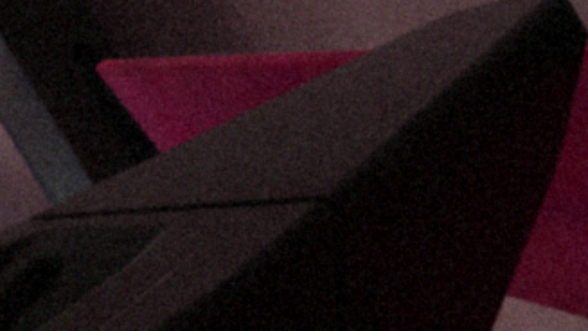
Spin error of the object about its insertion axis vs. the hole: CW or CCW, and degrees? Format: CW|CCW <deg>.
CCW 8
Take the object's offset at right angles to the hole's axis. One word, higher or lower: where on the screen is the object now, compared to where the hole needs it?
lower
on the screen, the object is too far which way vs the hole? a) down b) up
a
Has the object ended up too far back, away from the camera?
No
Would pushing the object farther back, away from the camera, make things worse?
No
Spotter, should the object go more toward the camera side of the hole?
No
